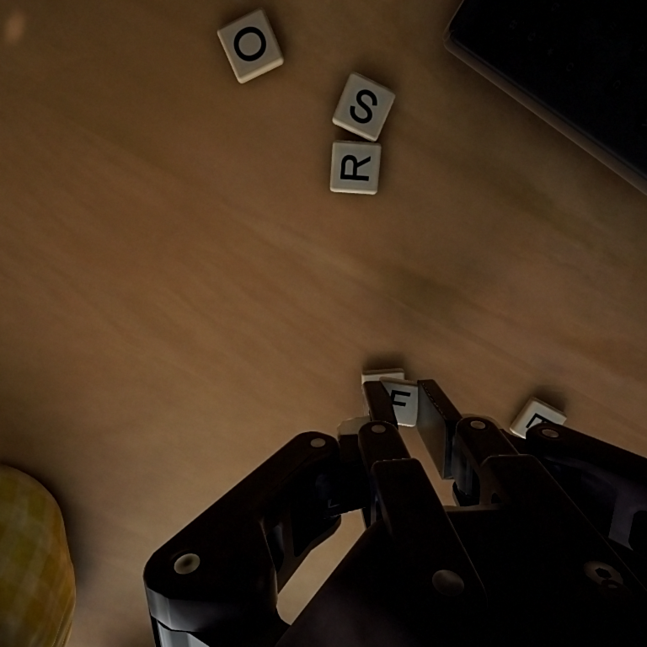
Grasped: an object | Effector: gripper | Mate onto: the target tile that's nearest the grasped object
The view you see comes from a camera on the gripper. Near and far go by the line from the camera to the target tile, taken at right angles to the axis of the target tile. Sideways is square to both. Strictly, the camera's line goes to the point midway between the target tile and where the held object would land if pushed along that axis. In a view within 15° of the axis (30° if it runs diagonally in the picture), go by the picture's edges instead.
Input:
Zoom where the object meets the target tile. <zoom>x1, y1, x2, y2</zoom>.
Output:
<zoom>340, 330, 440, 430</zoom>
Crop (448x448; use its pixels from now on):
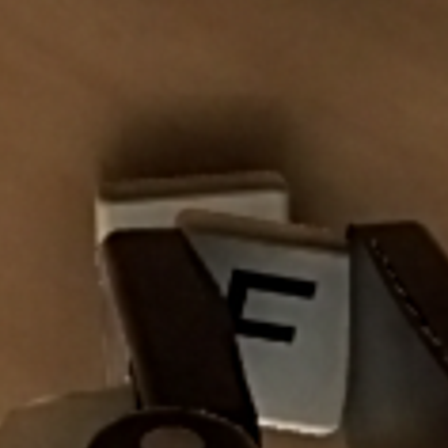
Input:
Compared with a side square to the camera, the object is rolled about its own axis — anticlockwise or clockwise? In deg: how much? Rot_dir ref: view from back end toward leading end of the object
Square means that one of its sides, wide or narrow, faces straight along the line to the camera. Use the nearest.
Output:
Clockwise, 35°
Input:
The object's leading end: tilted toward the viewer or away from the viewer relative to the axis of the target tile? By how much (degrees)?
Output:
Toward, 2°
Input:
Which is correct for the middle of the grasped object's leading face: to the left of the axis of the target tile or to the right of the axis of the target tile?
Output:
Right
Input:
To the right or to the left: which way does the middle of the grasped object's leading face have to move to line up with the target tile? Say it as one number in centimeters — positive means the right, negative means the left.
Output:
-0.36
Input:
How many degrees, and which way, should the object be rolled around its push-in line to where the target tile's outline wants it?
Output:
15° counterclockwise.
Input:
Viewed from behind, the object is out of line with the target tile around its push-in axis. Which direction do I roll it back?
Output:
Counterclockwise
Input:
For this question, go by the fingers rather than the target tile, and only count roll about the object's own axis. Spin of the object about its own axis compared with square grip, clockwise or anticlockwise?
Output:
Clockwise
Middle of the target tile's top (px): (197, 278)
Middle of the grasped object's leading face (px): (253, 311)
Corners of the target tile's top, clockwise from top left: (96, 194), (291, 180), (296, 360), (105, 374)
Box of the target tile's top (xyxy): [96, 180, 296, 374]
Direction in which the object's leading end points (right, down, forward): [-0.03, -0.27, 0.96]
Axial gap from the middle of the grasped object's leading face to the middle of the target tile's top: 1.21 cm
